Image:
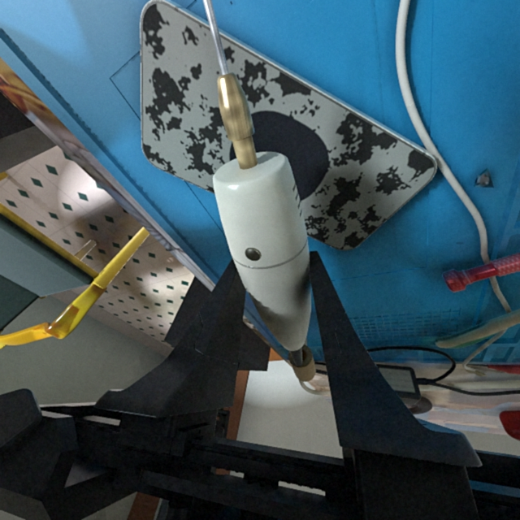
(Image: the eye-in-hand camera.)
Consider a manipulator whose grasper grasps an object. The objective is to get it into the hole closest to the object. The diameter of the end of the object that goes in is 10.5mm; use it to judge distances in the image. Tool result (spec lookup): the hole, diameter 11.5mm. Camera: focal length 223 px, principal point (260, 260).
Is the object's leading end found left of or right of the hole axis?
Left

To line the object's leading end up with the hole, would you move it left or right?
Right

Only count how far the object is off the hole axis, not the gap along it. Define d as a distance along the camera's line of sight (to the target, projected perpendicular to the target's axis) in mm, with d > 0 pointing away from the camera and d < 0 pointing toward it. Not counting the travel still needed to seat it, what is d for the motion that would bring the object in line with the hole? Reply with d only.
6.8

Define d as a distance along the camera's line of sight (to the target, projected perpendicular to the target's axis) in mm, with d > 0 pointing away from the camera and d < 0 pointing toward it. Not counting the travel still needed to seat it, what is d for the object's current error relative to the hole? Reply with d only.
-6.8

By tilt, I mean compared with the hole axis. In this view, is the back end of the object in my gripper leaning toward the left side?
No

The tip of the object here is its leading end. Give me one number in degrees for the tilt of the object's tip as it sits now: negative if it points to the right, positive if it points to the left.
+2.0°

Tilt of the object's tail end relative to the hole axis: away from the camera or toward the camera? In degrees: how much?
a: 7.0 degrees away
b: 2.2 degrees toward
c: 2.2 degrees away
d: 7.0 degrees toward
c

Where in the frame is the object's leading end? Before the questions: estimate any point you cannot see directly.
(298, 363)

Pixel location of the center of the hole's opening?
(300, 355)

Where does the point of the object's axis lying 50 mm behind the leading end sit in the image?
(291, 333)

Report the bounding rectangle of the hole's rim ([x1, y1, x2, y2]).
[293, 348, 306, 361]

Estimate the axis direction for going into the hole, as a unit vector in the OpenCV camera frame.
[0.25, 0.69, 0.68]

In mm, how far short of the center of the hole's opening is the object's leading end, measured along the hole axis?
2.1 mm

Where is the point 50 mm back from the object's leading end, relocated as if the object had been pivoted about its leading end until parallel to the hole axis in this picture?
(289, 336)

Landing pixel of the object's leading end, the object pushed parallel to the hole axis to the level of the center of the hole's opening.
(299, 363)

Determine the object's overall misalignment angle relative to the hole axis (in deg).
3.0 degrees
